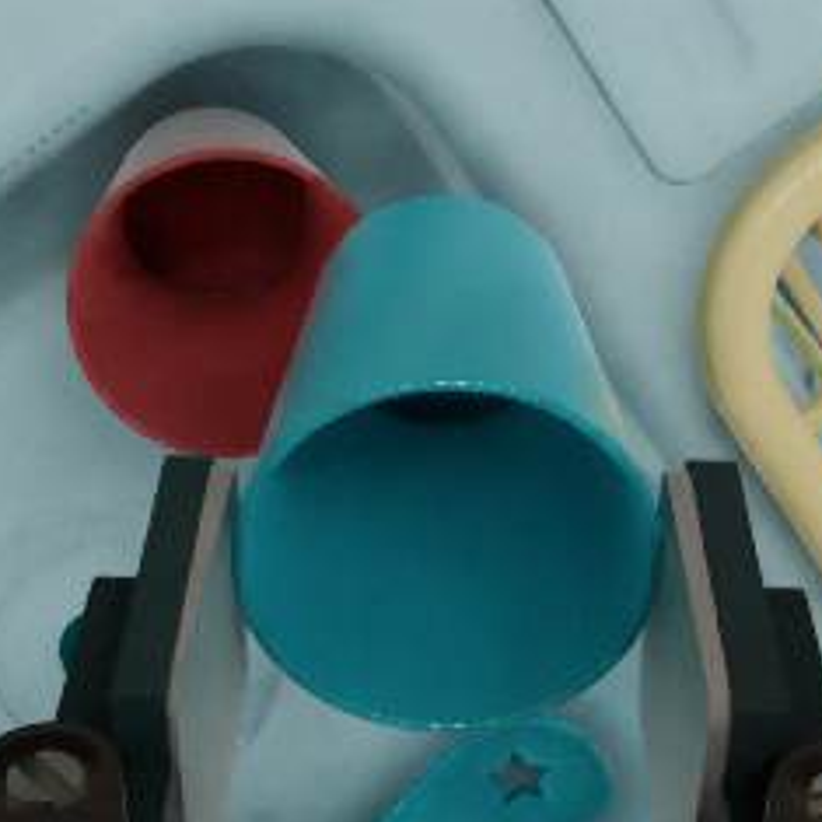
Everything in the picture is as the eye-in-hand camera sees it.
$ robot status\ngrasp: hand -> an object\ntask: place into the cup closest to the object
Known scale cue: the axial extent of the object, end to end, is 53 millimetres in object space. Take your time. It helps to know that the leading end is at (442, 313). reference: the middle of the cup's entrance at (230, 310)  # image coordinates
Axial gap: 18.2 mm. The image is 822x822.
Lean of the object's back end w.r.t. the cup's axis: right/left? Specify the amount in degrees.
Left, 10 deg
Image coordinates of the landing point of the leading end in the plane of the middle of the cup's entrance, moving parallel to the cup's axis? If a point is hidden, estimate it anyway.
(420, 270)
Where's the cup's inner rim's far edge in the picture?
(276, 443)
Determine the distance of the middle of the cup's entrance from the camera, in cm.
23.1 cm
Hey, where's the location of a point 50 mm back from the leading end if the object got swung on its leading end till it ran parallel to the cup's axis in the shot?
(522, 473)
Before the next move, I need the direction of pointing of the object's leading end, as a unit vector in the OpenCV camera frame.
[0.00, -0.57, 0.82]
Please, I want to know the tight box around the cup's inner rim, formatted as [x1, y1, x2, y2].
[76, 159, 379, 451]
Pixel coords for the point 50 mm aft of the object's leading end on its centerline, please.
(446, 550)
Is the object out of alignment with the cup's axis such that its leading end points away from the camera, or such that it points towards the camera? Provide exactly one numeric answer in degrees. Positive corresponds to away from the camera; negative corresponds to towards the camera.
-7
